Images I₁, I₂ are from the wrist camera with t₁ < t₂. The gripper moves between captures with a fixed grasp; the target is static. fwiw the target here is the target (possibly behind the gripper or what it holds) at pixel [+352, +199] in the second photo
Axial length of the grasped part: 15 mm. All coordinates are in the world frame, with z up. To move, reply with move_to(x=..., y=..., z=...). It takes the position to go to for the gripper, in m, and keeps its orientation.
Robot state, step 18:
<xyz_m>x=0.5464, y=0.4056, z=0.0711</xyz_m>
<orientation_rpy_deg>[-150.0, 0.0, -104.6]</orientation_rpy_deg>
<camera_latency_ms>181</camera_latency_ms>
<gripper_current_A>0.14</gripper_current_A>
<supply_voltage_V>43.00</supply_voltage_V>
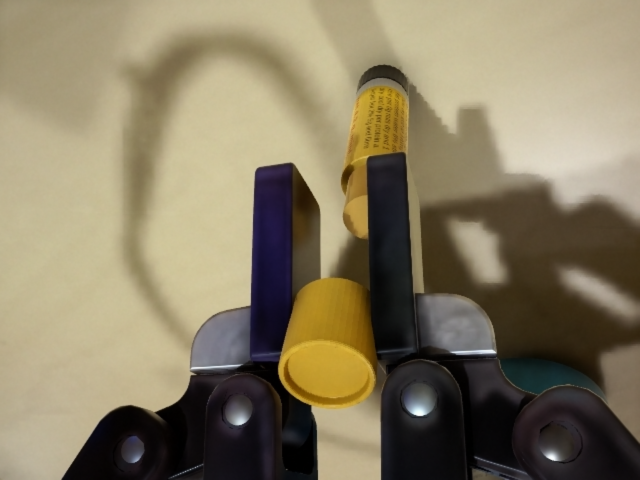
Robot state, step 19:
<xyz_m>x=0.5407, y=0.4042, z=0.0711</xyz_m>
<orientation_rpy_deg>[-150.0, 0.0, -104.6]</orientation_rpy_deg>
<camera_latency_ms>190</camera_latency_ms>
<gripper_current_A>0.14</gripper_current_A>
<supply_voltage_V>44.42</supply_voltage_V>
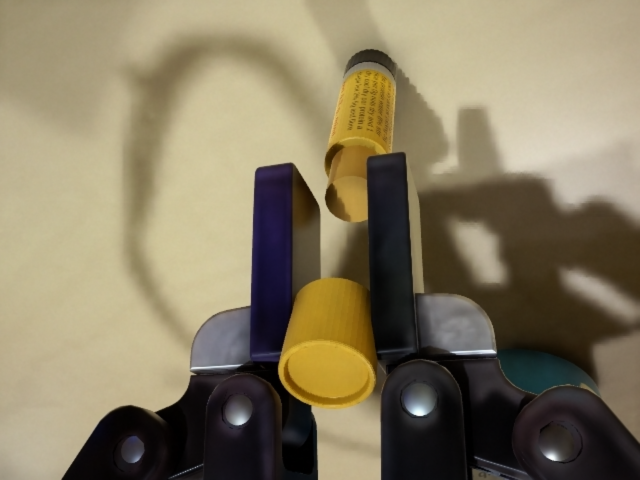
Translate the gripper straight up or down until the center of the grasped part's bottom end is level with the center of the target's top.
move_to(x=0.5407, y=0.4042, z=0.0402)
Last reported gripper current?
0.14 A
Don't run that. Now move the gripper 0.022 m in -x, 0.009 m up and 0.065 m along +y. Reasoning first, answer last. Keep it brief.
Now at x=0.5407, y=0.4042, z=0.0711
Move by x=-0.0220, y=0.0650, z=0.0090
x: 0.5407 - 0.0220 = 0.5187
y: 0.4042 + 0.0650 = 0.4692
z: 0.0711 + 0.0090 = 0.0801
Answer: move_to(x=0.5187, y=0.4692, z=0.0801)
